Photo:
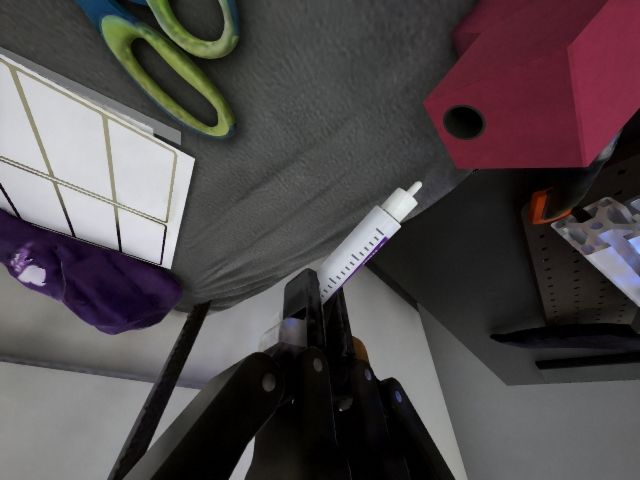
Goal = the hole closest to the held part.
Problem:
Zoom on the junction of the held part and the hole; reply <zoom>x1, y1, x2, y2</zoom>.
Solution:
<zoom>300, 80, 510, 290</zoom>
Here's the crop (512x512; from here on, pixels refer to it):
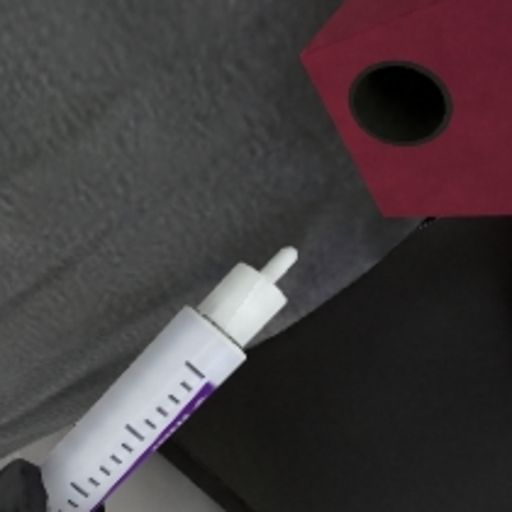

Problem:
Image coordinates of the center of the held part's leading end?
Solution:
[294, 249]

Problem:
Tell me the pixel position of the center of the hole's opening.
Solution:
[396, 106]

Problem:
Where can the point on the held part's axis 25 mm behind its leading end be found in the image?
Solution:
[195, 352]

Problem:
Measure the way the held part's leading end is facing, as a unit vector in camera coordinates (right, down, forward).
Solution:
[0.64, -0.73, -0.25]

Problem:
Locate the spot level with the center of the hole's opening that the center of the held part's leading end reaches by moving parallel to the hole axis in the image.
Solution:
[410, 113]

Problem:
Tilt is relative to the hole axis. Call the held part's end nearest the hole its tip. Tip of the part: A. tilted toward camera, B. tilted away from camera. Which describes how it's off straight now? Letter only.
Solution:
A

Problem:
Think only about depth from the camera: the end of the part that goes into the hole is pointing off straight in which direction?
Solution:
Toward the camera

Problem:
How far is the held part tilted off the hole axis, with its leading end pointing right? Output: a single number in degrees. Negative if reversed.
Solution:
+3

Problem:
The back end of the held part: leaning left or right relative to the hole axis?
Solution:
Left

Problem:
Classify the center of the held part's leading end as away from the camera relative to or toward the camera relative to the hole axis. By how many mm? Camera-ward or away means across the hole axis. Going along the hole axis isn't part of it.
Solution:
0 mm

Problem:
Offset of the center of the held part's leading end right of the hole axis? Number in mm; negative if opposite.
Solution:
+3

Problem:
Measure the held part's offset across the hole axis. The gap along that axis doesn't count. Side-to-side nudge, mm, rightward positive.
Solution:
-3 mm
